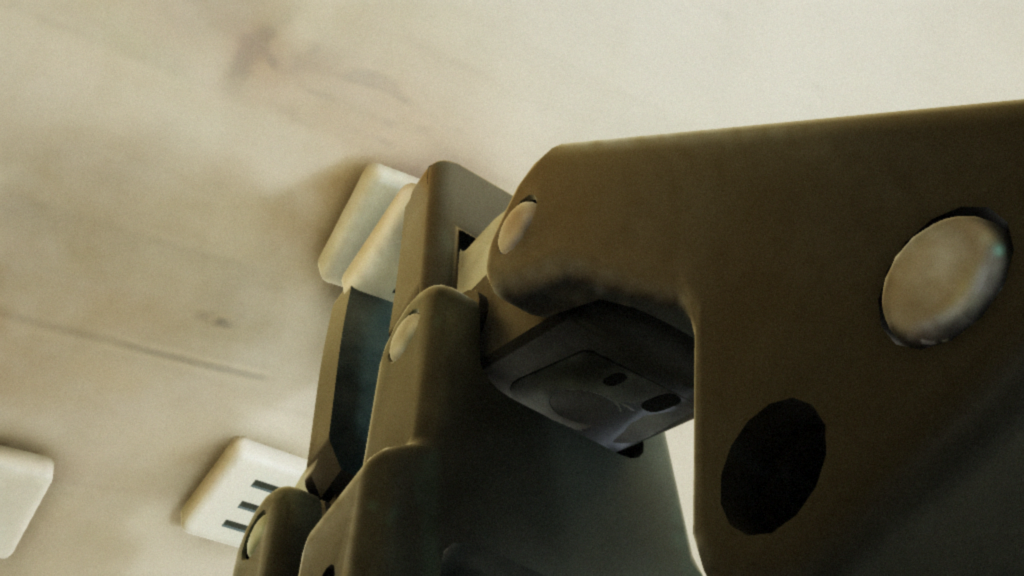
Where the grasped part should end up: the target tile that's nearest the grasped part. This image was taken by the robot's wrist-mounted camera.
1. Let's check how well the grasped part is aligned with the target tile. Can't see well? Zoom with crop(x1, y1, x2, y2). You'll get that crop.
crop(240, 0, 620, 380)
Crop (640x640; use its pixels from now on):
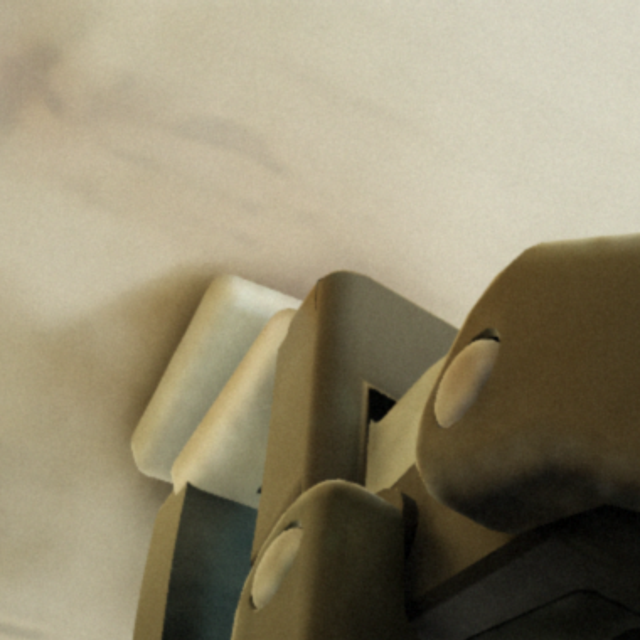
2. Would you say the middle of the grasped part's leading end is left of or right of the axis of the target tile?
right
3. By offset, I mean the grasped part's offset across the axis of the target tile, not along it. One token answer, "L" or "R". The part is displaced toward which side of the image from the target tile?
R
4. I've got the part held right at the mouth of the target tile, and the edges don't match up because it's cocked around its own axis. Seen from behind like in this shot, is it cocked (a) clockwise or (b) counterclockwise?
a
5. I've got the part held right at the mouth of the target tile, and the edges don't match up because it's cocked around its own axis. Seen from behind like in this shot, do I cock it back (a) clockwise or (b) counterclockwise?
b
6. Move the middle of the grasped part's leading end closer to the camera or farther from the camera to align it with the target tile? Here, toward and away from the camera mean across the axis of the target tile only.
farther
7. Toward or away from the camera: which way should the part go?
Away from the camera
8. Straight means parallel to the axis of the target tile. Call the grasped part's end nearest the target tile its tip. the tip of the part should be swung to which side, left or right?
left
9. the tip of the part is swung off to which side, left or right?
right
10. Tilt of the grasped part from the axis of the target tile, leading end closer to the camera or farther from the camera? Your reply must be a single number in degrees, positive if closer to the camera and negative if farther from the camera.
6
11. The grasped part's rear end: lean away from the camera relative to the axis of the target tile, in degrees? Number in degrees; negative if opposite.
6
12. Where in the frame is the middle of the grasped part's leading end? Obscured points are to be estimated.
(320, 427)
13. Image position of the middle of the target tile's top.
(276, 418)
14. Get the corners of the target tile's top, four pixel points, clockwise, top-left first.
(226, 290), (422, 363), (322, 534), (129, 475)
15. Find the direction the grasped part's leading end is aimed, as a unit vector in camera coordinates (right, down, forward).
[-0.24, -0.64, 0.73]
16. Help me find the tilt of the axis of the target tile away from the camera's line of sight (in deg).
33°
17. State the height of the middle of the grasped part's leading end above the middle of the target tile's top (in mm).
7.5 mm
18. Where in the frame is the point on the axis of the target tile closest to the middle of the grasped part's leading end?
(294, 464)
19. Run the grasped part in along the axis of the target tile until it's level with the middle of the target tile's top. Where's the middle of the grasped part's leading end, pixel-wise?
(301, 382)
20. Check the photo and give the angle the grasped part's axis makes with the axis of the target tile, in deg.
7°
